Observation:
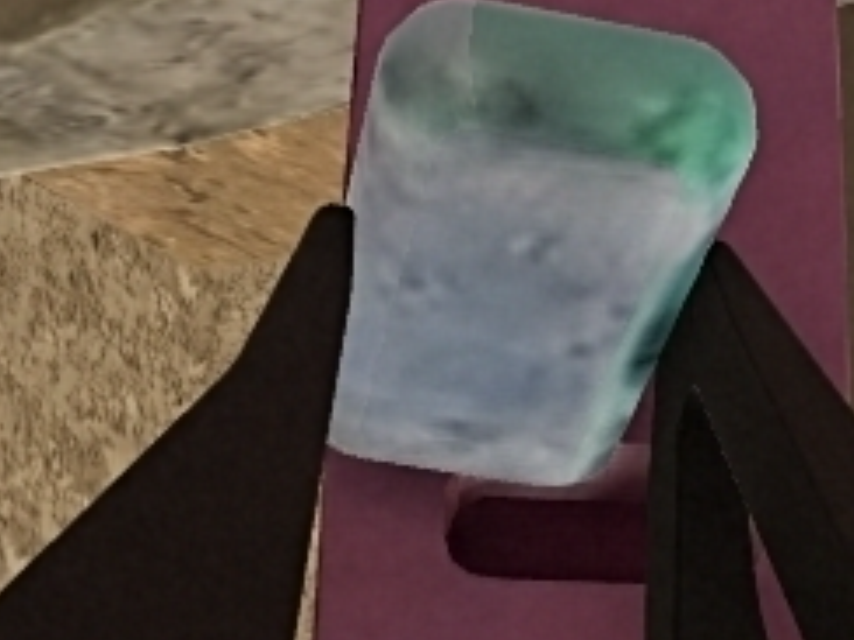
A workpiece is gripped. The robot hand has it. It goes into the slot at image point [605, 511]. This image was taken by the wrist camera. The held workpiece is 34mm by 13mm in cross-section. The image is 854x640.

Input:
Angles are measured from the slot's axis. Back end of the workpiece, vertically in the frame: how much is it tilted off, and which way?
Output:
20°, up
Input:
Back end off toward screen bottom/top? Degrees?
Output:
Toward screen top, 20°
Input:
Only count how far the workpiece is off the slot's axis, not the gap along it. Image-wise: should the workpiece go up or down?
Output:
Down
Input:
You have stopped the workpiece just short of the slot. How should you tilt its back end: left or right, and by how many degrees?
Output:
Left, 10°
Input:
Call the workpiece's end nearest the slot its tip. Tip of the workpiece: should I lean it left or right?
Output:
Right.
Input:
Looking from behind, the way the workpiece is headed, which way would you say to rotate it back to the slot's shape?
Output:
Counterclockwise.
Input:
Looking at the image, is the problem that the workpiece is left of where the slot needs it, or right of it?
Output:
It's left of it.
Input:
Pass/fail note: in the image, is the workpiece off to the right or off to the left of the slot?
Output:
Off to the left
